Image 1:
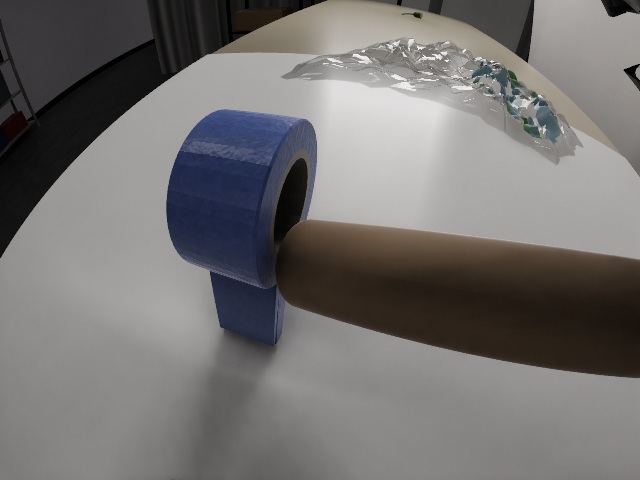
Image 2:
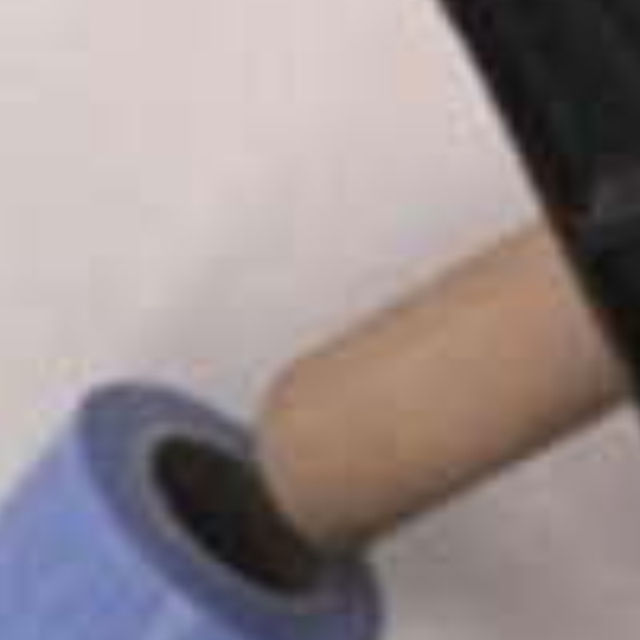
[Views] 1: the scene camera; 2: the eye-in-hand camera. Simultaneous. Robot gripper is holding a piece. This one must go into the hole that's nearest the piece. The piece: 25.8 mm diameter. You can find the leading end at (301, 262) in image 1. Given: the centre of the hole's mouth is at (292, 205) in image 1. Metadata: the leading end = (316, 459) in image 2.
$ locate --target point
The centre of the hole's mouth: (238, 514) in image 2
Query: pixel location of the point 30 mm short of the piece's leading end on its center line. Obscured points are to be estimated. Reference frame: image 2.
(491, 360)
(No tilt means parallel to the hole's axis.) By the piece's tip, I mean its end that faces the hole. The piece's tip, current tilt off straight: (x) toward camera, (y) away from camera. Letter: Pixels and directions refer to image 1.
y
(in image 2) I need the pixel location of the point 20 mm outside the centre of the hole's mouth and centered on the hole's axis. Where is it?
(344, 382)
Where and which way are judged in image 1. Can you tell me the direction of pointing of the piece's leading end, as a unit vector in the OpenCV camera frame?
[-0.82, -0.12, 0.56]
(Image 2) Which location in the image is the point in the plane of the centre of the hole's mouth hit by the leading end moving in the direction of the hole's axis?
(289, 492)
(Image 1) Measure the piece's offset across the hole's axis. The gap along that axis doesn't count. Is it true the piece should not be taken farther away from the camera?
Yes
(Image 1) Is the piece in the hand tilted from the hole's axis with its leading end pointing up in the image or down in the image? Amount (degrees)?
down, 5°
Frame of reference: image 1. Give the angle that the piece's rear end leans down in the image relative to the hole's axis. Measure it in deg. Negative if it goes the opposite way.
-5
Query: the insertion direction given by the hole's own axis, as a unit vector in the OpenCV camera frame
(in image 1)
[-0.96, -0.25, 0.14]
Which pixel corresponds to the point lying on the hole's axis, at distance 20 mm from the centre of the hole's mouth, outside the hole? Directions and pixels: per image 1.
(363, 223)
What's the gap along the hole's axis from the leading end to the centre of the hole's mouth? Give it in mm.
5.3 mm
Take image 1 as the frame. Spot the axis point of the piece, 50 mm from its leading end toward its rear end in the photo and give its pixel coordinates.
(480, 296)
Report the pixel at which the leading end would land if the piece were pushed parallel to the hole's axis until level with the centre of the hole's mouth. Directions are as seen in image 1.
(284, 257)
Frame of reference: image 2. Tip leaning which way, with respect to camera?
Away from the camera.
